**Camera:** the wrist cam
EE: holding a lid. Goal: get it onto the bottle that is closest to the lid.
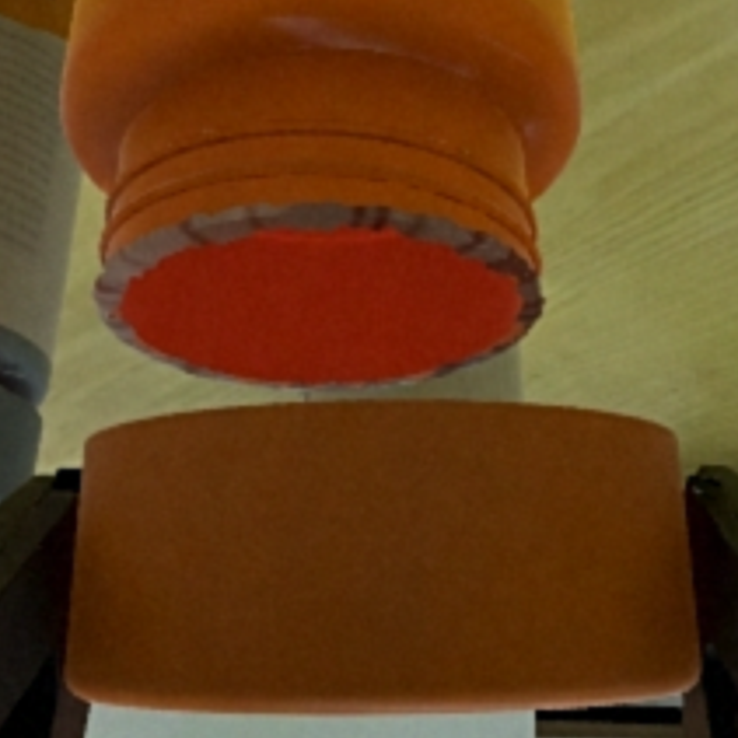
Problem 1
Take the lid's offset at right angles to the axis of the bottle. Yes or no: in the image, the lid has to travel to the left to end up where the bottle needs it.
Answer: Yes
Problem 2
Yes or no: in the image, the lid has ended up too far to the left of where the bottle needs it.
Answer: No
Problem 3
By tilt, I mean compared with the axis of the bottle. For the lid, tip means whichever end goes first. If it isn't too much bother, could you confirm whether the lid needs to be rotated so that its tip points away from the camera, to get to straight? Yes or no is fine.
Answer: Yes
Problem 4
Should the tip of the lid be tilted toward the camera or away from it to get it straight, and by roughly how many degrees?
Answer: Away from the camera, 10°
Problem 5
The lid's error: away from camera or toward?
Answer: Away from the camera.
